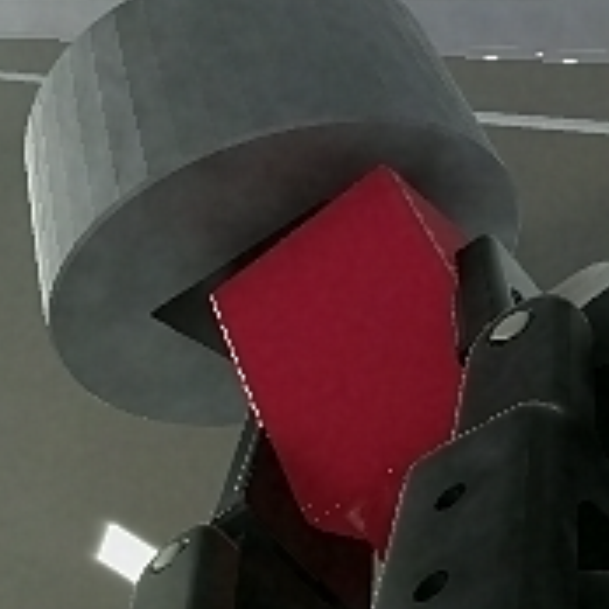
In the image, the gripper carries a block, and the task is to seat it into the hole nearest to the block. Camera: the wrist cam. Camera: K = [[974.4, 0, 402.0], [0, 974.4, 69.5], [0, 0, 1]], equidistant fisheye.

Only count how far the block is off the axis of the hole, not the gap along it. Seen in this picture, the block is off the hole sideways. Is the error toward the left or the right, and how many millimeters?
Toward the right, 9.6 mm
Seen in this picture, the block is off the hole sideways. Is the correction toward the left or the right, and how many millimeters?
Toward the left, 9.6 mm
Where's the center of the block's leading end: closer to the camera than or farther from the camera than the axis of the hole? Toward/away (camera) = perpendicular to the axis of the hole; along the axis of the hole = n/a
Closer
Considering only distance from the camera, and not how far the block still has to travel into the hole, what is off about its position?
It is too close to the camera
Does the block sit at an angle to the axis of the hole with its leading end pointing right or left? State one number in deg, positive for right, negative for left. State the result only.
-4
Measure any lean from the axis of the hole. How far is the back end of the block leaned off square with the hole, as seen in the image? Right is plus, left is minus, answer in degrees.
4°
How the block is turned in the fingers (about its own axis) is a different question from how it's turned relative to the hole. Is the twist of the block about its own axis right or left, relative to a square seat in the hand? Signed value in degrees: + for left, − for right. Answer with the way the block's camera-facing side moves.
0
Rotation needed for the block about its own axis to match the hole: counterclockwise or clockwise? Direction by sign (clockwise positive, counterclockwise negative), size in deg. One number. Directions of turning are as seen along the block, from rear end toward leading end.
1
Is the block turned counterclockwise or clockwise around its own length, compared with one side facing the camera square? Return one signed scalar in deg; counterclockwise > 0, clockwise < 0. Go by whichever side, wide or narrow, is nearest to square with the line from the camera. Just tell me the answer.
17
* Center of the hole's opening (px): (295, 300)
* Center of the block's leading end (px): (351, 272)
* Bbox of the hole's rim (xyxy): [147, 197, 429, 381]
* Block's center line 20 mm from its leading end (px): (406, 378)
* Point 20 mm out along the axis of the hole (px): (333, 406)
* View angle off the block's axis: 56°
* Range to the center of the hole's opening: 15.4 cm
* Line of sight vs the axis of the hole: 56°
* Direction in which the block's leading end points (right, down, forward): [-0.40, -0.61, 0.68]
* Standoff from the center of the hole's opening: 4.0 mm
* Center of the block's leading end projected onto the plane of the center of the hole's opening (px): (343, 251)
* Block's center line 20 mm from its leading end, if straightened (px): (397, 382)
